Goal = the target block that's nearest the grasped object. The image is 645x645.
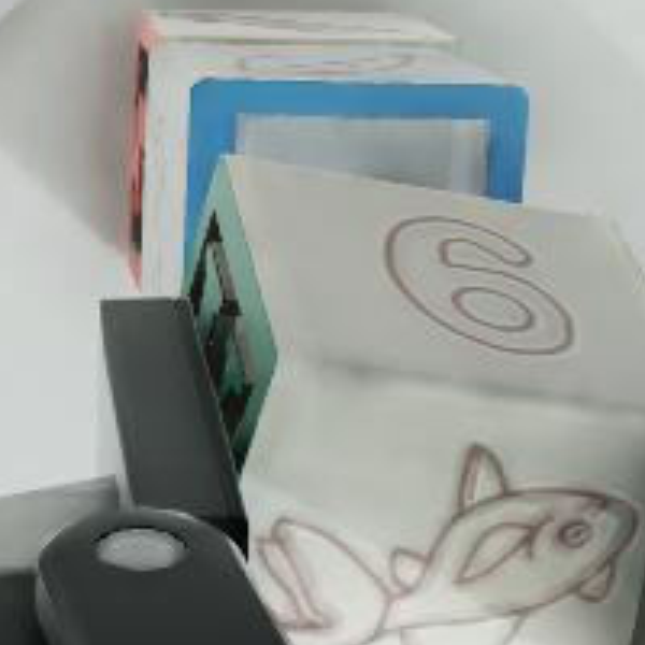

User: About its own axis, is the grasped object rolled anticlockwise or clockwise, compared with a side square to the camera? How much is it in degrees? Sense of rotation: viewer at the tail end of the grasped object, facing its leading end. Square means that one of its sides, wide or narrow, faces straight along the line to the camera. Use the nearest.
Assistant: 32° clockwise
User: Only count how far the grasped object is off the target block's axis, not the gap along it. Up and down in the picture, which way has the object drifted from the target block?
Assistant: Down
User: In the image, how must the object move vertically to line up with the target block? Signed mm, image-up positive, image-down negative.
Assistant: +2.7 mm
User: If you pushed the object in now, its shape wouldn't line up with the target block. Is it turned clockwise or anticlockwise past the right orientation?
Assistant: It's turned clockwise past it.
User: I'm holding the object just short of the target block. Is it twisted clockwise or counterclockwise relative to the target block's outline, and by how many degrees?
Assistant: Clockwise, 9 degrees.
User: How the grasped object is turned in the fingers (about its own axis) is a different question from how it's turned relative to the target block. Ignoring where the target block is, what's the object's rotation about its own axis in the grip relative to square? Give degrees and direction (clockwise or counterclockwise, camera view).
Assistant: 12° clockwise
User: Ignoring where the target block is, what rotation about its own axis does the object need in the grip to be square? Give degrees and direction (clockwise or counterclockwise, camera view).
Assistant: 12° counterclockwise
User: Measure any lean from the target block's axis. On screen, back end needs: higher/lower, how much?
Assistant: Higher, 17°
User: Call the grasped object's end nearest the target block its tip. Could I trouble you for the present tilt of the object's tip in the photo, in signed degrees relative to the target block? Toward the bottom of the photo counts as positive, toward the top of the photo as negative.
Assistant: -17°
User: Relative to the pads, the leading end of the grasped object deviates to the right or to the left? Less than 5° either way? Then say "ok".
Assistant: ok
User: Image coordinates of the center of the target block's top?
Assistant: (351, 247)
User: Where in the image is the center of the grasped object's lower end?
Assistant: (359, 350)
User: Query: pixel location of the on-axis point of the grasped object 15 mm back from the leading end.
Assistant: (396, 457)
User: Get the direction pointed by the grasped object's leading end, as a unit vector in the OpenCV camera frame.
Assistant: [-0.02, -0.53, 0.85]
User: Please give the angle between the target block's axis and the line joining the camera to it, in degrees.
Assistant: 16
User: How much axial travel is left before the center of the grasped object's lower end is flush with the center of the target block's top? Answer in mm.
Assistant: 26.5 mm
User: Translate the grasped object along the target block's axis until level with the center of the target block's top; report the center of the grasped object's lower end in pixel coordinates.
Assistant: (301, 277)
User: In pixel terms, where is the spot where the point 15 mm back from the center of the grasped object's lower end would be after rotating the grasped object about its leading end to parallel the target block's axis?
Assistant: (400, 401)
